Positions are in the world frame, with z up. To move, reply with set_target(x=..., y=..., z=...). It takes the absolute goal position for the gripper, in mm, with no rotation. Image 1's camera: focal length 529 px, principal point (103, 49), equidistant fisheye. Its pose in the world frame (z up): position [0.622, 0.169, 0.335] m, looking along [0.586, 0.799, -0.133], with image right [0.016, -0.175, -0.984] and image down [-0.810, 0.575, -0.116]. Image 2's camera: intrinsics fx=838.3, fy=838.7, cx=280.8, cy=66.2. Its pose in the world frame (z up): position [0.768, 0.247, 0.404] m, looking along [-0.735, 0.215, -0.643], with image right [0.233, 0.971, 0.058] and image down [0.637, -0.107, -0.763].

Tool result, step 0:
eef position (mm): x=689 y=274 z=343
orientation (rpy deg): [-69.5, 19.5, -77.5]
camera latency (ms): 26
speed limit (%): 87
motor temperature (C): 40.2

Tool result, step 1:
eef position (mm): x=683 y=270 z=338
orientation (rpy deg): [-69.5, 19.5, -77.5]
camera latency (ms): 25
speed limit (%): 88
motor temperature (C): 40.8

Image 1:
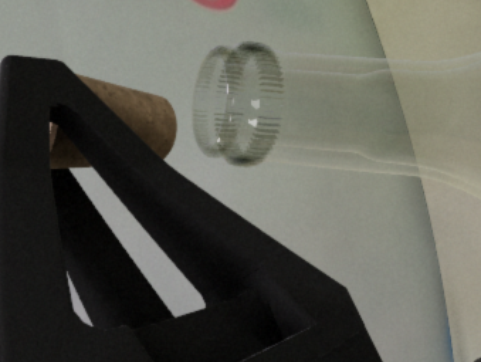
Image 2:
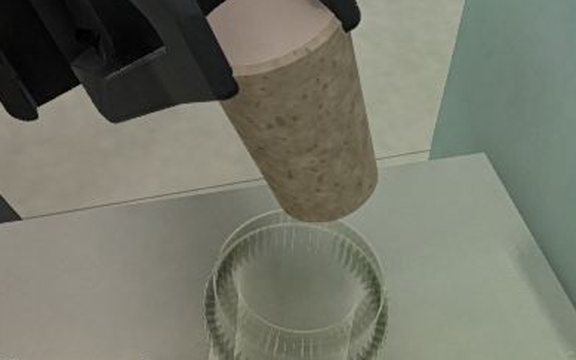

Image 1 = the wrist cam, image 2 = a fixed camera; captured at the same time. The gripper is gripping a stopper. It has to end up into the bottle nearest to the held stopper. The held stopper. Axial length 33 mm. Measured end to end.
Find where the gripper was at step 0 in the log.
x=689 y=274 z=343
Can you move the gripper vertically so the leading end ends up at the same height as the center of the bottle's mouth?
set_target(x=683, y=270, z=326)
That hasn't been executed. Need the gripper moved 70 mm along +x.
set_target(x=753, y=270, z=338)
